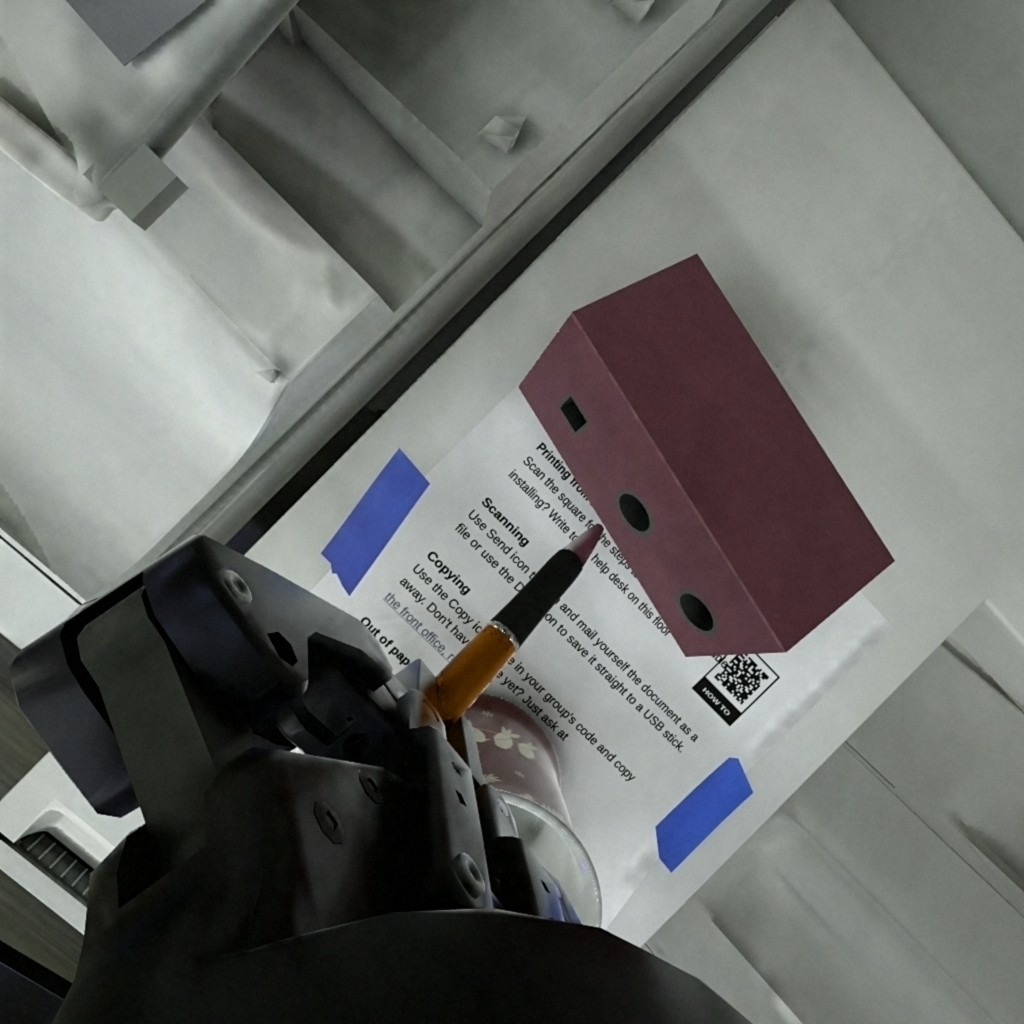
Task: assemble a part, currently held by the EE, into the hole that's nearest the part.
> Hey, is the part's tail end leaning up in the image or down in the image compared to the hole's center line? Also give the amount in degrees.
Down, 12°
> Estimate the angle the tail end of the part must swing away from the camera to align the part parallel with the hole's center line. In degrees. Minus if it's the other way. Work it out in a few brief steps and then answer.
If it were straight, the part would be seen about 63° from end-on
It's seen about 51° from end-on
Its tail end leans 63 - 51 = 12° closer to the camera, so its leading end points farther from the camera
Answer: 12
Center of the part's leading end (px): [599, 527]
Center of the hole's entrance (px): [634, 512]
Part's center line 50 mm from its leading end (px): [511, 625]
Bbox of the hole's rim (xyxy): [619, 493, 649, 531]
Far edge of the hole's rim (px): [625, 518]
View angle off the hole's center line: 60°
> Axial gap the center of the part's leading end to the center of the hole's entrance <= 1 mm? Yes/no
No
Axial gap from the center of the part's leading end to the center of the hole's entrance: 14.5 mm
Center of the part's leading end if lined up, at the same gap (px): [602, 532]
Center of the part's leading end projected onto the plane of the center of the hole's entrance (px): [631, 507]
